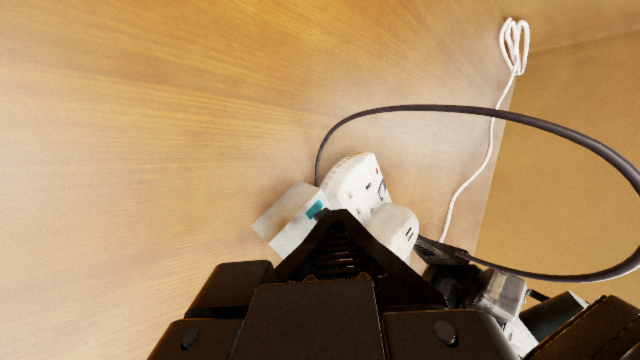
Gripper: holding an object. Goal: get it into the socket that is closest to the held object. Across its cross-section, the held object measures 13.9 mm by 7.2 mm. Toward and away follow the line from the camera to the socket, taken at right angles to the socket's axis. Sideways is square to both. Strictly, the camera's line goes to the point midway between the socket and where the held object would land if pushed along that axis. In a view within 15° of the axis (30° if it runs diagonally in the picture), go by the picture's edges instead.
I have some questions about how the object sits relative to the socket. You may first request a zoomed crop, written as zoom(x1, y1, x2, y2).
zoom(280, 170, 380, 270)
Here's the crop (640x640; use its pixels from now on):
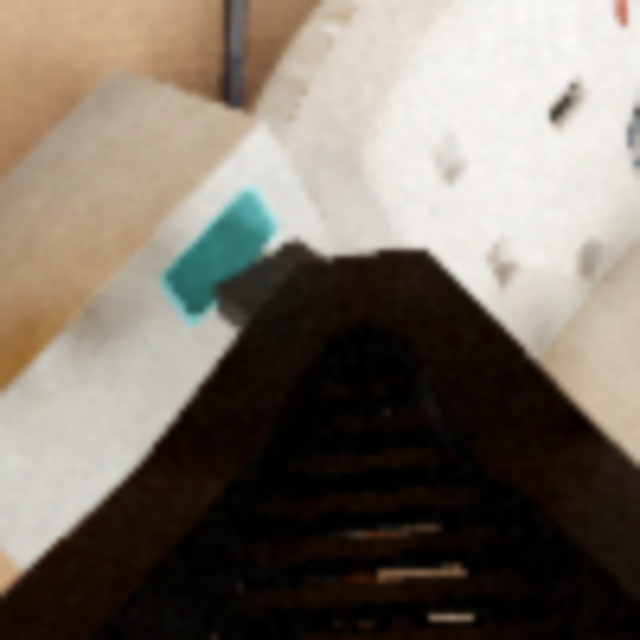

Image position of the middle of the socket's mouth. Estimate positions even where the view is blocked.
(221, 253)

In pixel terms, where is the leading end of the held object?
(258, 277)

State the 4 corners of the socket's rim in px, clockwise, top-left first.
(248, 185), (278, 231), (194, 322), (161, 277)

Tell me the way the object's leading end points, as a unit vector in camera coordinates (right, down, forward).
[-0.58, -0.27, 0.77]

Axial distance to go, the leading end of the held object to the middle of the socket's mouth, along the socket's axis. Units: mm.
4.9 mm

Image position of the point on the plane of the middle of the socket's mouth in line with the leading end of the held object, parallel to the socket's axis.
(231, 263)

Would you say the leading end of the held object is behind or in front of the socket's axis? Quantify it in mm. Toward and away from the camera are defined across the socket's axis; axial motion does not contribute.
Behind, 2.1 mm

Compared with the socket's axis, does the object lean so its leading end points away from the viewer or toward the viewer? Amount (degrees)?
Away, 0.3°

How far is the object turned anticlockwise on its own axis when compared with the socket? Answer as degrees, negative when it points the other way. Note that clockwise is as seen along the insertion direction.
-16.0

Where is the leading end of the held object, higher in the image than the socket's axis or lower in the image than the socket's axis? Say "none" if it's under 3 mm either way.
none

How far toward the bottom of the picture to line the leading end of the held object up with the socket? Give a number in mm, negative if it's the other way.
-0.6

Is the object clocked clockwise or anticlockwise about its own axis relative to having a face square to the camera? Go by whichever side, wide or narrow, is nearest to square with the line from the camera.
Clockwise
